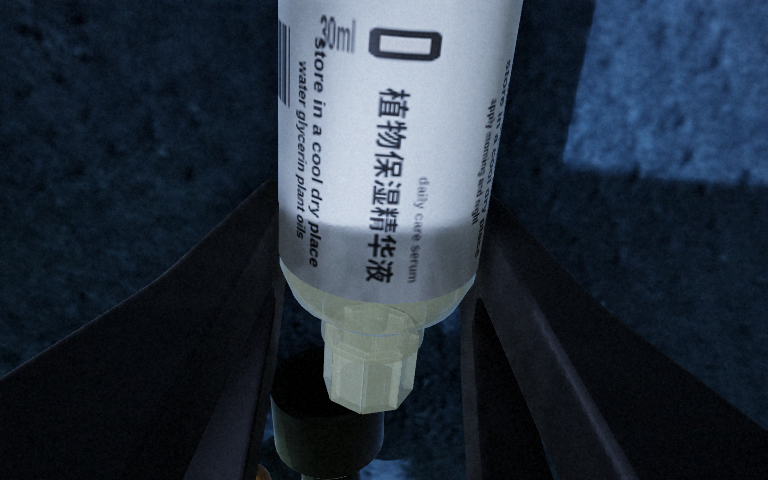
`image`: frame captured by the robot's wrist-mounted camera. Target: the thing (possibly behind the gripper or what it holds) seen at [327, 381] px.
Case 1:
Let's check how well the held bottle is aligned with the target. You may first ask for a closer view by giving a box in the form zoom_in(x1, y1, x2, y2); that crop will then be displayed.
zoom_in(160, 70, 570, 480)
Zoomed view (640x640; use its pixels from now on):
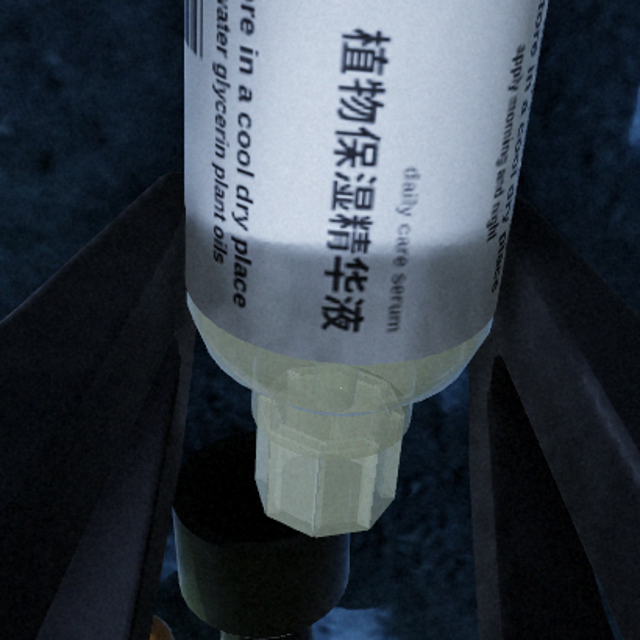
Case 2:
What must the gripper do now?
Tilt the held bottle's rear end 4 deg left, pivoting on its leading end. Shift the held bottle 6.3 mm left and 2.2 mm farther from the camera. Then guide it straight in.
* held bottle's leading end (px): [324, 488]
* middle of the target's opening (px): [261, 486]
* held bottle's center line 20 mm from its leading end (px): [338, 317]
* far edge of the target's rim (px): [262, 438]
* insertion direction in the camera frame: [-0.01, 0.87, 0.49]
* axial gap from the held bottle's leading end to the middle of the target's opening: 1.5 mm
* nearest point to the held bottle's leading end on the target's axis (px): [261, 475]
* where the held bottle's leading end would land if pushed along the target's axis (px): [324, 499]
